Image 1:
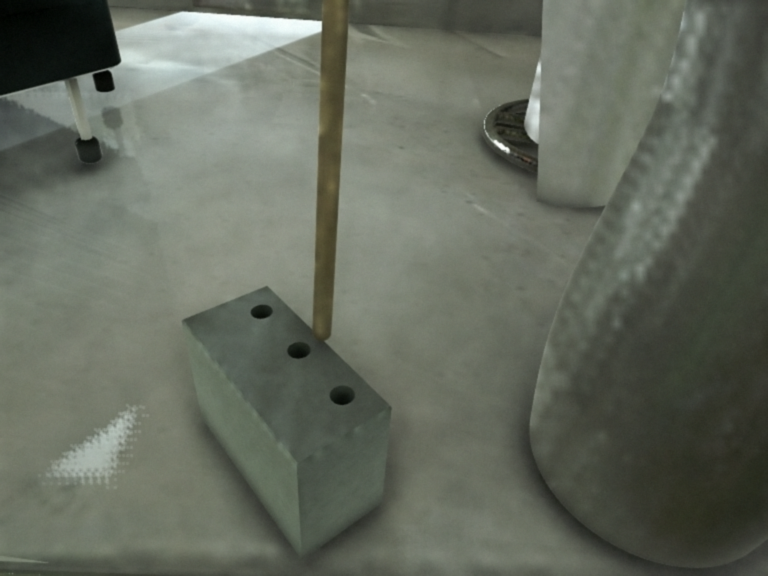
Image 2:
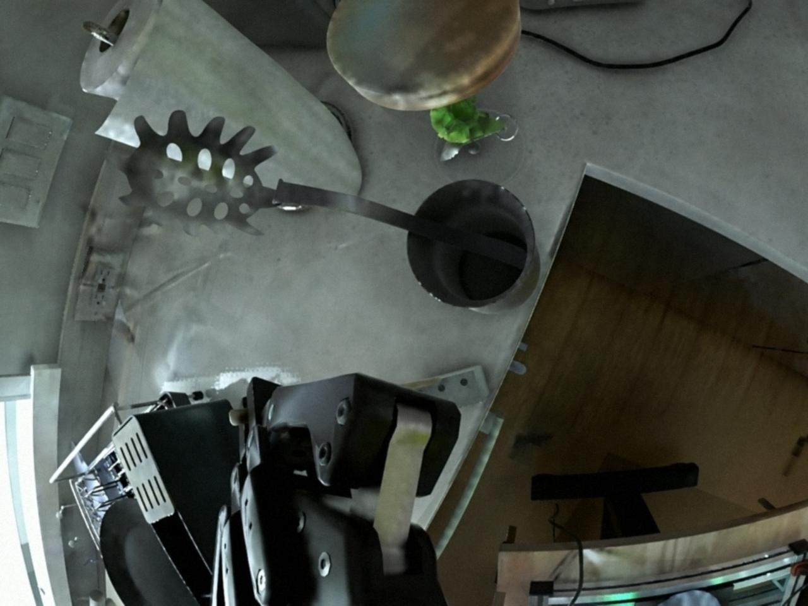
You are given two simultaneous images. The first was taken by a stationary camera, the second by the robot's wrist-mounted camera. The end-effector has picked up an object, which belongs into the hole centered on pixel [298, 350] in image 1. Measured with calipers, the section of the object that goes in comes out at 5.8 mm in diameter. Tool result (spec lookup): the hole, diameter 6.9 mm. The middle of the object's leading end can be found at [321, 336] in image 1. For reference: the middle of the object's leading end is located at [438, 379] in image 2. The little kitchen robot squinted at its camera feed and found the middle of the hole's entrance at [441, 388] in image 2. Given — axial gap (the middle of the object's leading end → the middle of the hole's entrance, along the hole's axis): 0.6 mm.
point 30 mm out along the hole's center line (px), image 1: [295, 267]
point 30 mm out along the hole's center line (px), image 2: [432, 393]
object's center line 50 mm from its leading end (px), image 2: [417, 384]
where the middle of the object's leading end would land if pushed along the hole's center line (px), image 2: [438, 379]
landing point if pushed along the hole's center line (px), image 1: [321, 338]
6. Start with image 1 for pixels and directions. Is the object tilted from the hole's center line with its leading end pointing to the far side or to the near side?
near side
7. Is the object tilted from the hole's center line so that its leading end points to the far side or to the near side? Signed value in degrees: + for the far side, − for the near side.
-5
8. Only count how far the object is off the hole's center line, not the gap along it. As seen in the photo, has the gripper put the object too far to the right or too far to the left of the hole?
It has put it too far to the right.
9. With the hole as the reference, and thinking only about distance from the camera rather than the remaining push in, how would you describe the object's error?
Further from the camera than the target
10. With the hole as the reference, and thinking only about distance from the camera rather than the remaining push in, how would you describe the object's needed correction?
Closer to the camera
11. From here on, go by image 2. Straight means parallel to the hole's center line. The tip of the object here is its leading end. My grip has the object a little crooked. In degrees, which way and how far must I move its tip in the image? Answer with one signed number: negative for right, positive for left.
5°
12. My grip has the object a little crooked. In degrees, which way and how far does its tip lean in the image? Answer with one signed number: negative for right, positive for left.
-5°
